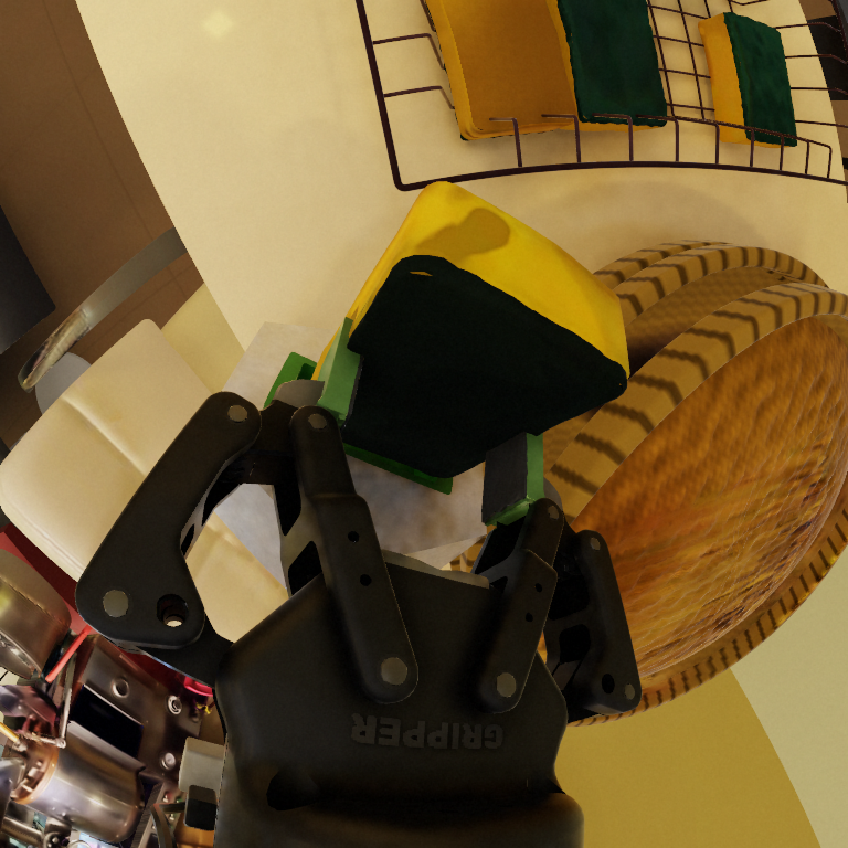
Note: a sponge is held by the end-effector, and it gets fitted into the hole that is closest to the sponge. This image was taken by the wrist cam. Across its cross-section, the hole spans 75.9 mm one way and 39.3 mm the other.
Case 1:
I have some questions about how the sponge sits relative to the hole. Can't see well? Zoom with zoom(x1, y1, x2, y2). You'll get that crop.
zoom(230, 190, 630, 590)
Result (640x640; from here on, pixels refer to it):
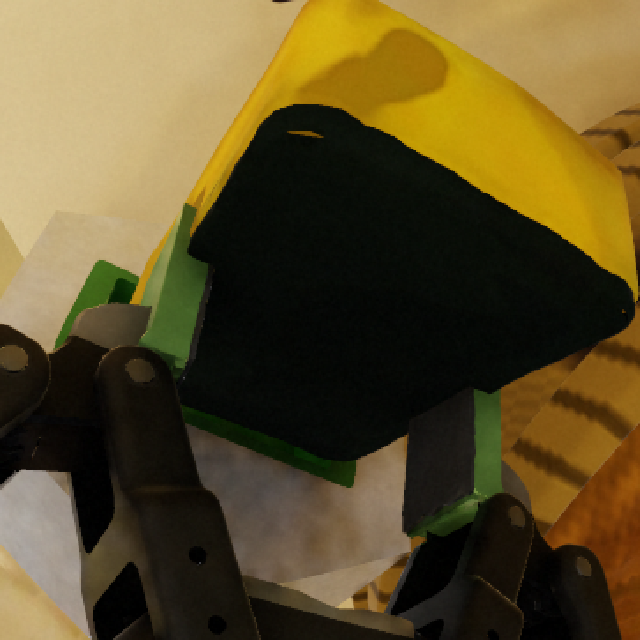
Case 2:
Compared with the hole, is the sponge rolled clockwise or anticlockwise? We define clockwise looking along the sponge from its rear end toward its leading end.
anticlockwise
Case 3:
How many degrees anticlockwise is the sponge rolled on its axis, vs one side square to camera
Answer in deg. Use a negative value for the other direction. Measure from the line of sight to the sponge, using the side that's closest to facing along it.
+28.5
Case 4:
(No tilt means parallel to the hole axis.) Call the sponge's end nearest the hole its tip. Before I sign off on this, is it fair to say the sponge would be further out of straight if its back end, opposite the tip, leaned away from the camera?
No
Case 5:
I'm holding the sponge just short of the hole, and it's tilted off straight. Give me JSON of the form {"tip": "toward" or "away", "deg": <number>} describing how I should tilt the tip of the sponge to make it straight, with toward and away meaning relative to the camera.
{"tip": "toward", "deg": 20.0}
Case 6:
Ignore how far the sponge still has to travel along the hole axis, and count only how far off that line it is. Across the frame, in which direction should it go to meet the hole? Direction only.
left
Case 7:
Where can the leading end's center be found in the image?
[244, 366]
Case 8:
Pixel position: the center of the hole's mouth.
[220, 370]
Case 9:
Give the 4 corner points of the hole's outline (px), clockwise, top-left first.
[116, 275], [335, 375], [333, 471], [78, 364]
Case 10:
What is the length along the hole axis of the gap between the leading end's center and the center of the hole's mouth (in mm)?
6.2 mm
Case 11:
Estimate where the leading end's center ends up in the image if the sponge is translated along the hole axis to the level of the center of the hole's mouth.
[234, 380]
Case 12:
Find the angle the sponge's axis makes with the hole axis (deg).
20.8°
